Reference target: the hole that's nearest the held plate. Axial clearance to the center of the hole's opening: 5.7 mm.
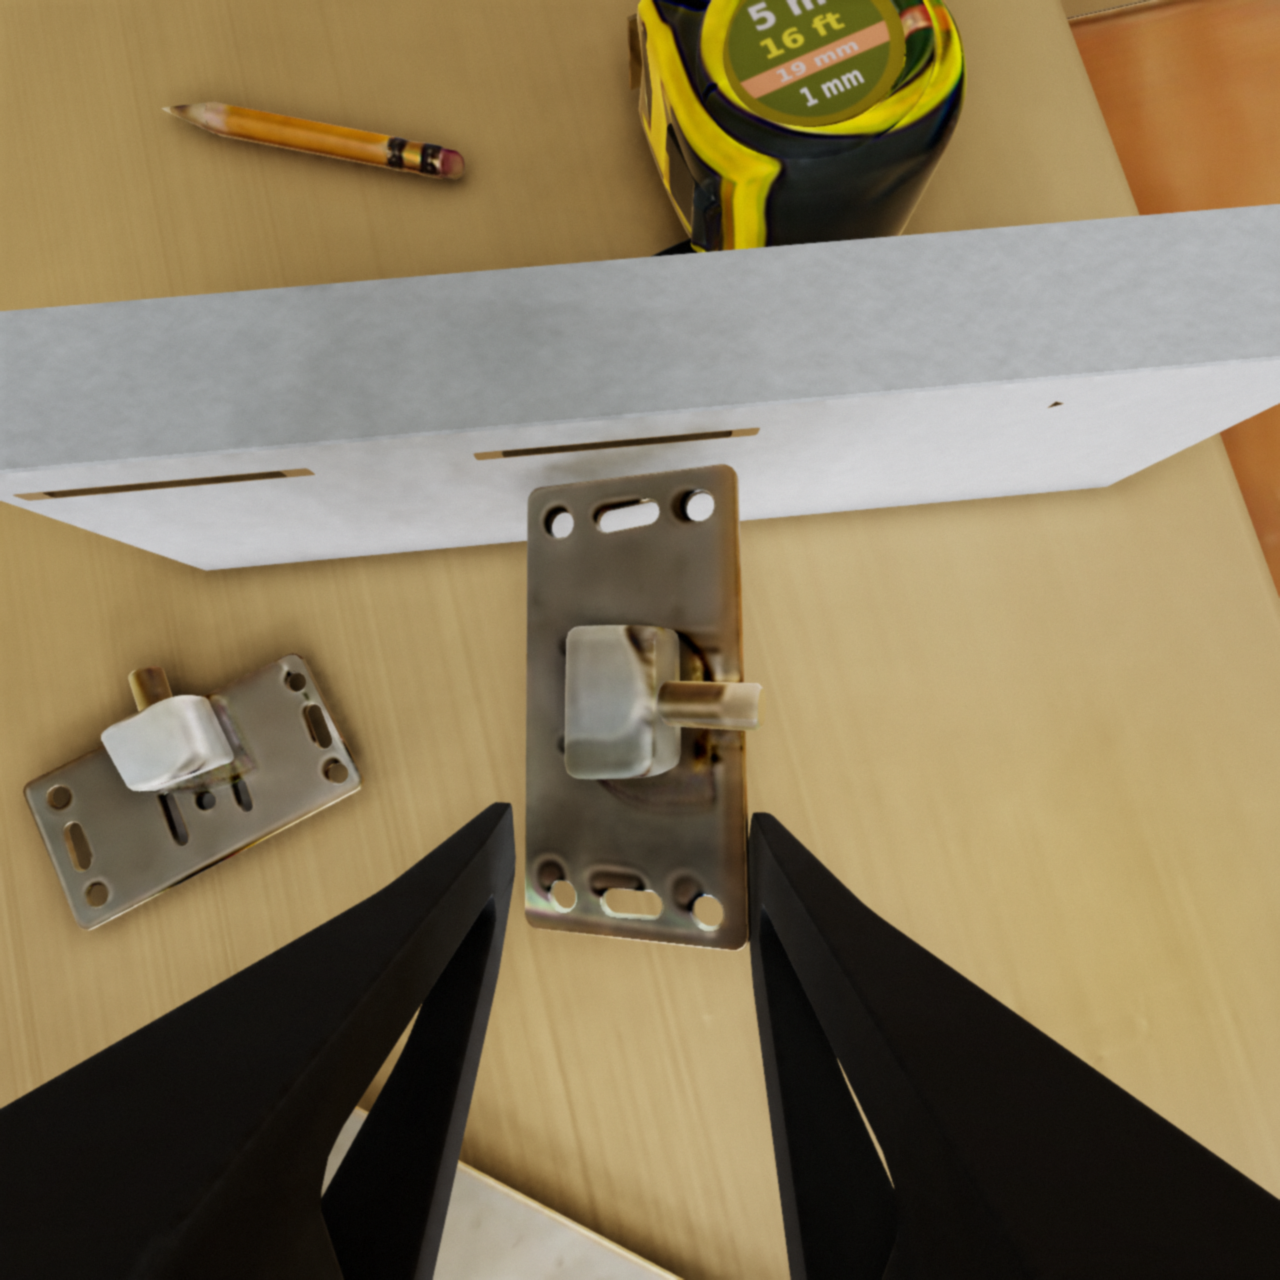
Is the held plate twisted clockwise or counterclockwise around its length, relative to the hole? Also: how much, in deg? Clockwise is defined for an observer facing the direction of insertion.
Counterclockwise, 23°

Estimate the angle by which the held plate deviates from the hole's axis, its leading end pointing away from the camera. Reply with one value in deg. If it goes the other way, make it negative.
-1

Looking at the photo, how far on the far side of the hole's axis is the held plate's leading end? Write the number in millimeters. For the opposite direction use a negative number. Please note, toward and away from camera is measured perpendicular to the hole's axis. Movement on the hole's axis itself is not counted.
0.0

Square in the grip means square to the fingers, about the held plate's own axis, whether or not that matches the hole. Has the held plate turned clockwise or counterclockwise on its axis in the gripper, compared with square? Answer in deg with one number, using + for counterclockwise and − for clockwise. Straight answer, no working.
22

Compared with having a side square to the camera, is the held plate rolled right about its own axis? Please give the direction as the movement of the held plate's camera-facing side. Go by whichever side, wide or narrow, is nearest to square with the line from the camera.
No

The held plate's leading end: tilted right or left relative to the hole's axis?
Right

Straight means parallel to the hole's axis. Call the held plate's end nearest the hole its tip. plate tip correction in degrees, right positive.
-5

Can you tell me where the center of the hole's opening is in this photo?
(617, 444)

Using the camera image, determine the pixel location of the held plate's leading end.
(625, 475)

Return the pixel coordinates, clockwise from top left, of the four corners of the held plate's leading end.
(528, 488), (731, 457), (733, 460), (532, 490)

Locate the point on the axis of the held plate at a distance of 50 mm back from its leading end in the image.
(629, 769)

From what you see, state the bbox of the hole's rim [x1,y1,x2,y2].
[500, 430, 733, 457]

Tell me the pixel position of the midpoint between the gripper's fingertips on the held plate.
(630, 837)

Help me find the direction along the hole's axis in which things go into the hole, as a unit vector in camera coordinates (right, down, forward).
[-0.10, -0.99, 0.11]

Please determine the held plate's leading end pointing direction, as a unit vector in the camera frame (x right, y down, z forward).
[-0.01, -1.00, 0.09]

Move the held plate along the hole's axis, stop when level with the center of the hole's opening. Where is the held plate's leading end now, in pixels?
(622, 443)

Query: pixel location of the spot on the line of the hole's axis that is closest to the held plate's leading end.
(620, 475)
